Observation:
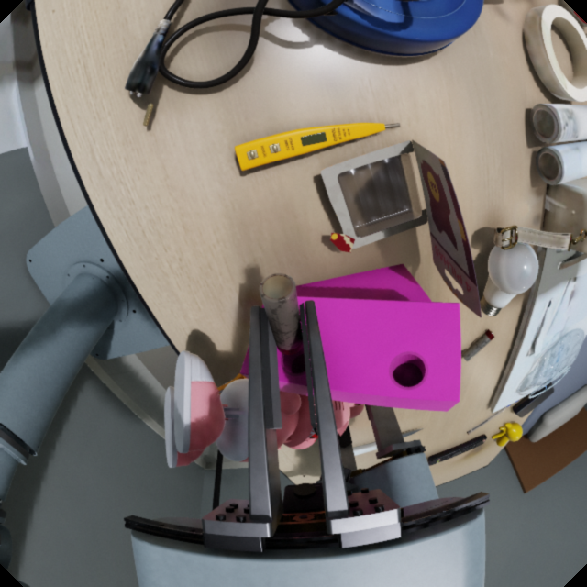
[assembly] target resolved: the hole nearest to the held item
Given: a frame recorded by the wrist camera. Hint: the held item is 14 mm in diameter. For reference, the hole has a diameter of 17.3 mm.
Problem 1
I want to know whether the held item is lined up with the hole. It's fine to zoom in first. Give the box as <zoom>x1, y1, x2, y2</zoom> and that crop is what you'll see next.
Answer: <zoom>220, 290, 330, 400</zoom>
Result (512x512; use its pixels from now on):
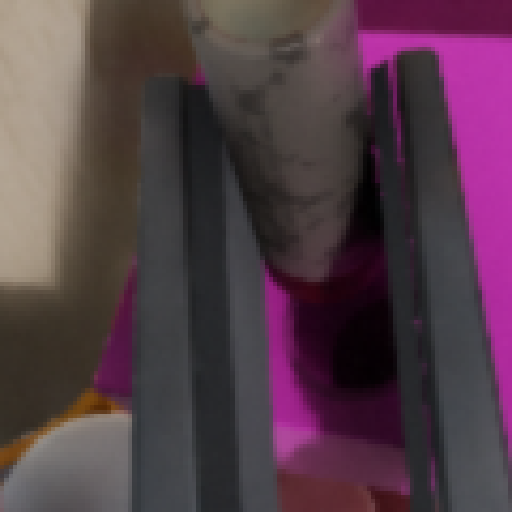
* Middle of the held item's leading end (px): (325, 253)
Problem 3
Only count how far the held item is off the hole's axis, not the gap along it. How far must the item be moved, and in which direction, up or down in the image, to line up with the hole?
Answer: 5 mm down
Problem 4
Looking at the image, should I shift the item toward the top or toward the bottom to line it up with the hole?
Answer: Shift it toward the bottom of the image.
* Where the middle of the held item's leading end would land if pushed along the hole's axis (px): (354, 287)
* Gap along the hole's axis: 1.1 cm
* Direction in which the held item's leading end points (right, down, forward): [0.09, 0.59, 0.80]
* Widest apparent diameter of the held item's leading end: 119 px
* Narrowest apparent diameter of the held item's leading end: 105 px
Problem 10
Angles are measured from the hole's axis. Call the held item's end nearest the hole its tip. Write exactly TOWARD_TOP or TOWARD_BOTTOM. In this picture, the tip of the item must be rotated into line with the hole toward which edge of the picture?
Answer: TOWARD_TOP
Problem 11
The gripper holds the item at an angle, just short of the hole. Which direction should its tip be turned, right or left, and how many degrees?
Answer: Right, 14 degrees
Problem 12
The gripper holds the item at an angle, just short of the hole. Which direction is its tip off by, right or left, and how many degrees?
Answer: Left, 14 degrees
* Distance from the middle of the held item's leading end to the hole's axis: 0.5 cm
